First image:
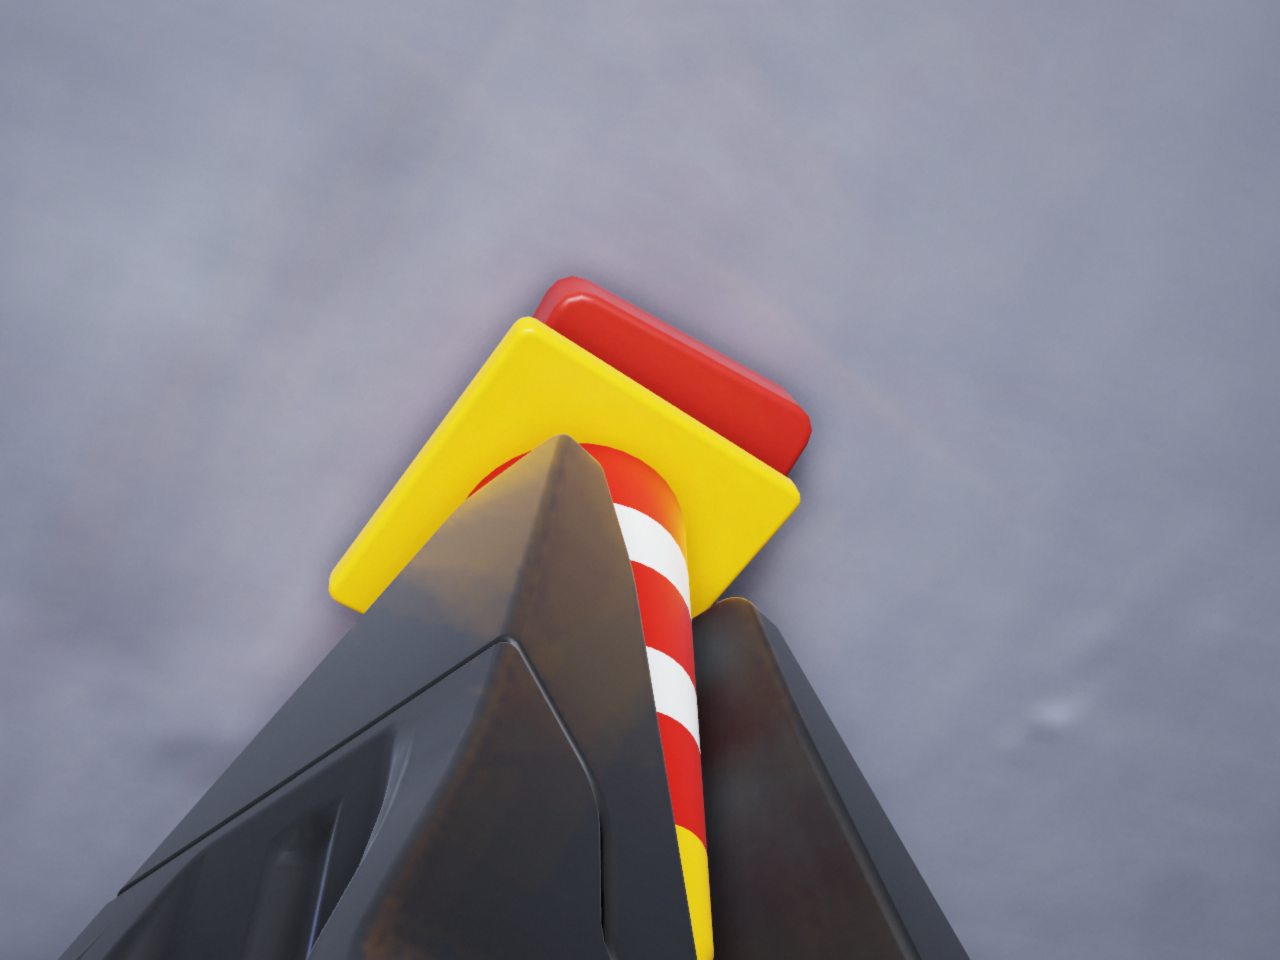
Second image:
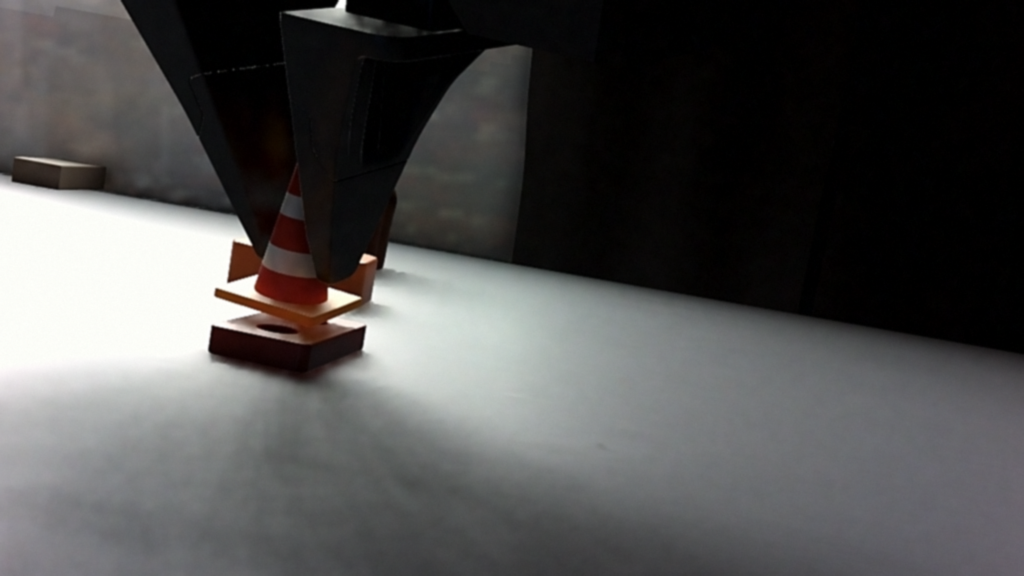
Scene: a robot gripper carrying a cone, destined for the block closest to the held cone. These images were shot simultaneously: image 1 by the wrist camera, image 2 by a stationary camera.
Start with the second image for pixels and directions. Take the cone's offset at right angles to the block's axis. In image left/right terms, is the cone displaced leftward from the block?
Yes
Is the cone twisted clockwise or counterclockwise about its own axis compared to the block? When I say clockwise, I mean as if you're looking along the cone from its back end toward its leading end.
Clockwise
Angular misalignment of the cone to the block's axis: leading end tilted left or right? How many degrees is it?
Left, 1 degree
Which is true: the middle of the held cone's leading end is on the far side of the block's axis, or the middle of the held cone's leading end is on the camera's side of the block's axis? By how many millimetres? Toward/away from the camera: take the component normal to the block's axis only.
Far side, 5.2 mm
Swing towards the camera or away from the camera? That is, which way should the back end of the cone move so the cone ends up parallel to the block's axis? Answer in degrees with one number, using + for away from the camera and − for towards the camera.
8
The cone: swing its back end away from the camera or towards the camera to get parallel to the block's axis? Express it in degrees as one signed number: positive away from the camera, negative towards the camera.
8
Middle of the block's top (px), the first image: (573, 564)
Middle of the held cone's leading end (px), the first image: (565, 530)
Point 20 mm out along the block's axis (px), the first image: (607, 685)
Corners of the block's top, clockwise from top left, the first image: (563, 282), (822, 419), (581, 801), (329, 707)
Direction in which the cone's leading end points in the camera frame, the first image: [-0.17, -0.49, 0.85]
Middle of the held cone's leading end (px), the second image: (289, 302)
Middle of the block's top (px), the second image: (294, 324)
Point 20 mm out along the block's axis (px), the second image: (306, 246)
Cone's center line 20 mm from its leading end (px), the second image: (302, 227)
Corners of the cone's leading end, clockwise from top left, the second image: (211, 296), (270, 279), (362, 307), (311, 328)
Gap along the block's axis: 4.6 mm
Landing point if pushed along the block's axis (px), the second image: (287, 319)
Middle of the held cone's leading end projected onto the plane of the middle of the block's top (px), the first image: (559, 508)
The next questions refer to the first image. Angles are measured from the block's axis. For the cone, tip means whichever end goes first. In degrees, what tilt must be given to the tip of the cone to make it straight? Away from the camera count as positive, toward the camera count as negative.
+7°
